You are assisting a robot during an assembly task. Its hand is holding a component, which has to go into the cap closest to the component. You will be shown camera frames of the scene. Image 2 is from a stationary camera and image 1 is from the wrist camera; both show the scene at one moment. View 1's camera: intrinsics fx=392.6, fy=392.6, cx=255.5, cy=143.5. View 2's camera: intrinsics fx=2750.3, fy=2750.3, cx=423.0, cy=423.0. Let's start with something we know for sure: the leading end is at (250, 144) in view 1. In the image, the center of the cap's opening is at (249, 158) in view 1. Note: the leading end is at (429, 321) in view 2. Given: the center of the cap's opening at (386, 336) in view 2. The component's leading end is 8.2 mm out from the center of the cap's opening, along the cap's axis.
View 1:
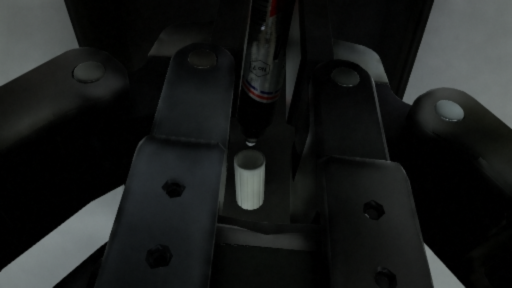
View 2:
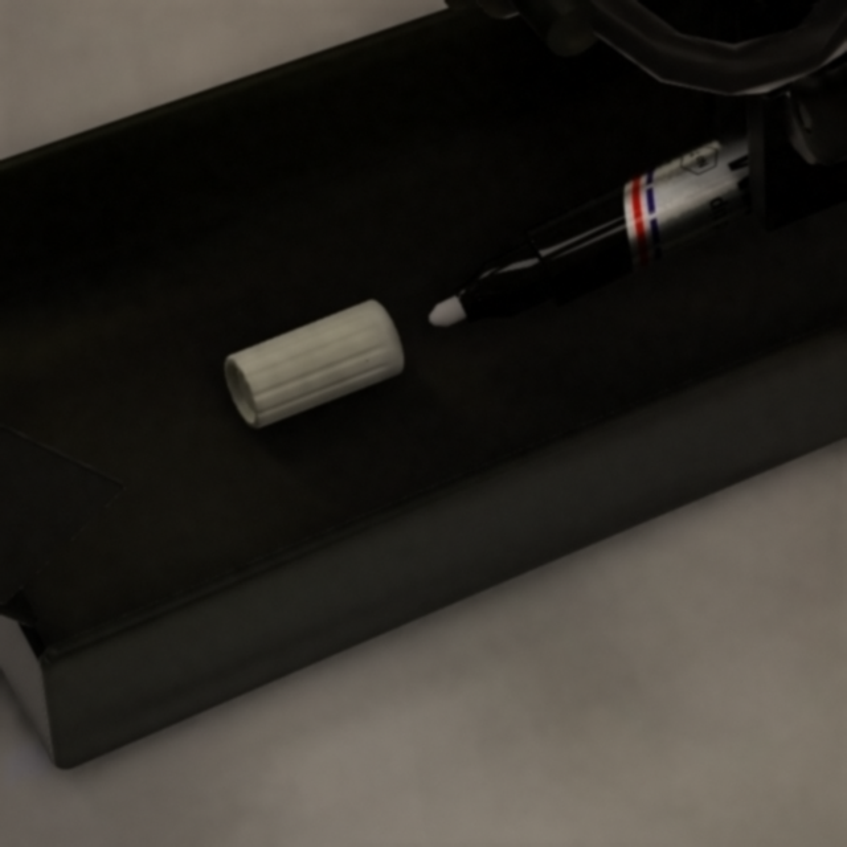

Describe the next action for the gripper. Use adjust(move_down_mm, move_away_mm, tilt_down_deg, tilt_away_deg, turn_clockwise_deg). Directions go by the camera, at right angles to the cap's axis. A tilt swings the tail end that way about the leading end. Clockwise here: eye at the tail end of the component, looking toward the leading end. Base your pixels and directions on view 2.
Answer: adjust(-0.3, 0.2, 4, 15, 0)
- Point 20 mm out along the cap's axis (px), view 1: (249, 122)
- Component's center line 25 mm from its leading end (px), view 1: (255, 108)
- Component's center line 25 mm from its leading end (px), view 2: (559, 259)
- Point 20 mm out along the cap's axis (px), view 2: (487, 296)
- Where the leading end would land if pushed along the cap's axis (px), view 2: (387, 338)
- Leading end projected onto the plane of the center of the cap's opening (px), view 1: (250, 158)
